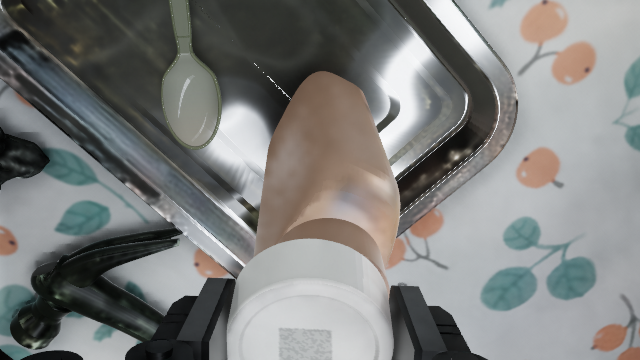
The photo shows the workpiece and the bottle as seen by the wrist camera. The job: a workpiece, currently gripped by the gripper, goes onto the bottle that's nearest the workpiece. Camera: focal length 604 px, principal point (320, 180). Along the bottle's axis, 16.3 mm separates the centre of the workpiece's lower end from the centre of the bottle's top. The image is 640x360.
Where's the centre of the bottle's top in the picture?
(329, 300)
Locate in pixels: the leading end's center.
(310, 303)
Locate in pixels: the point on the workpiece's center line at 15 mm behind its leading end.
(309, 343)
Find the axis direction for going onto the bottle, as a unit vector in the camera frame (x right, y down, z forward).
[-0.03, -0.40, 0.92]
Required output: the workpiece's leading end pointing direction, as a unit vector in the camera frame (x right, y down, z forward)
[0.00, -0.45, 0.89]
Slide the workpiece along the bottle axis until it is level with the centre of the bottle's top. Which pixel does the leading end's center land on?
(309, 270)
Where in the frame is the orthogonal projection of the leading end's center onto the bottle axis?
(332, 335)
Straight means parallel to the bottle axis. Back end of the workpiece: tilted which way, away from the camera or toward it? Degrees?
Away from the camera, 4°
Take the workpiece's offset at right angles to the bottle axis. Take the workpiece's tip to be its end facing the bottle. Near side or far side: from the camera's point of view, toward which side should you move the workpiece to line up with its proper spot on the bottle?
Far side
